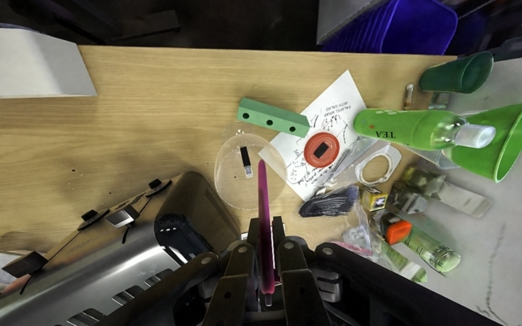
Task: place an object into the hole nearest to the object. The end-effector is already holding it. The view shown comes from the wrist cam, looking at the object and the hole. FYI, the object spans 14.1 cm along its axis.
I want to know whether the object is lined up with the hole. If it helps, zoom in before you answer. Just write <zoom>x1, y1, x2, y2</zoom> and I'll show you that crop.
<zoom>190, 100, 290, 200</zoom>
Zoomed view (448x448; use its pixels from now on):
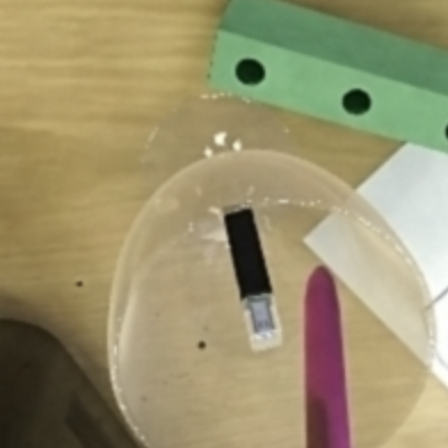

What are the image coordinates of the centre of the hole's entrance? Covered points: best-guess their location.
(356, 102)

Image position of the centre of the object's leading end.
(320, 267)

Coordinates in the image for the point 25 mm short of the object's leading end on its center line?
(323, 326)

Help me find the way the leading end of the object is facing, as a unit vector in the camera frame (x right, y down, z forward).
[-0.03, -0.65, 0.76]

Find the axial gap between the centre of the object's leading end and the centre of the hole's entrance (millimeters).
101.0

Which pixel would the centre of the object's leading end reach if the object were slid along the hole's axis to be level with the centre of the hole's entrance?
(335, 108)

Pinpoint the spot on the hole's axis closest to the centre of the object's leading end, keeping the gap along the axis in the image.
(350, 260)

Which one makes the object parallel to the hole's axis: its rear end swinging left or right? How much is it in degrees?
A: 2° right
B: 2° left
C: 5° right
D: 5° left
D

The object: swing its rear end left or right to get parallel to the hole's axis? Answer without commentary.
left
